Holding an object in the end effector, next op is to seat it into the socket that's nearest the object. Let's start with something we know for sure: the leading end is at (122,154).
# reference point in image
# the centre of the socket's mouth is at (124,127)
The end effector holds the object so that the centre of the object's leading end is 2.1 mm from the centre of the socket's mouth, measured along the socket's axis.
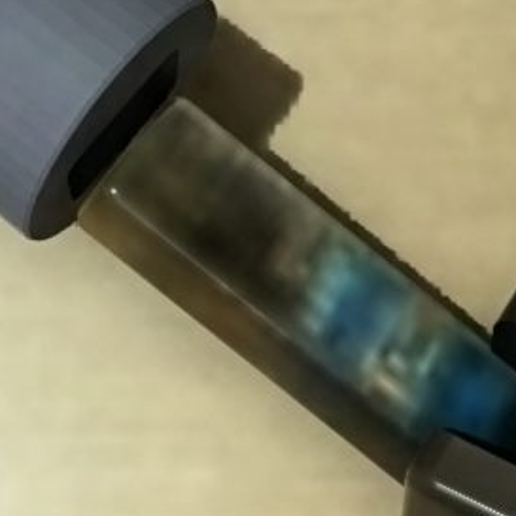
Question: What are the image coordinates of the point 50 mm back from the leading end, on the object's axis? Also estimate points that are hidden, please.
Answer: (439,410)
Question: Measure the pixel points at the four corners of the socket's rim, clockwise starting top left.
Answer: (179,43), (176,85), (73,204), (65,172)
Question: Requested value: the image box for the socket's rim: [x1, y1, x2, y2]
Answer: [65, 43, 179, 204]
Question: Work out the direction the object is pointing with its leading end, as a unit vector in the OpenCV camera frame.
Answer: [-0.78, -0.62, -0.05]
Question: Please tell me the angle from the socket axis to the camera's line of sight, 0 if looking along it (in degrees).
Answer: 77°
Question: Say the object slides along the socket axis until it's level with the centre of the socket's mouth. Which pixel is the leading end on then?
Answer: (109,144)
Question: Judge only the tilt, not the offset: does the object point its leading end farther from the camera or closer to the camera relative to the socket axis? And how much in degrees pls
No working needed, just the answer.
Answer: Closer, 14°
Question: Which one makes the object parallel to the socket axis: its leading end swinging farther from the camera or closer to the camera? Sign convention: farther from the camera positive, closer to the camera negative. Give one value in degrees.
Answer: 14
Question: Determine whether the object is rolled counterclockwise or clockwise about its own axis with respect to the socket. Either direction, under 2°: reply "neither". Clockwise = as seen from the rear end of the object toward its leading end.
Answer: Clockwise
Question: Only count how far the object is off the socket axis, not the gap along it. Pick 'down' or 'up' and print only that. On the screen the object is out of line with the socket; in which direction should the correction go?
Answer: up
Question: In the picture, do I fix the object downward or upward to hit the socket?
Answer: Fix it upward in the picture.
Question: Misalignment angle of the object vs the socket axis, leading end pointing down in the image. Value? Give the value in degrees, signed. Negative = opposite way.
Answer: -1
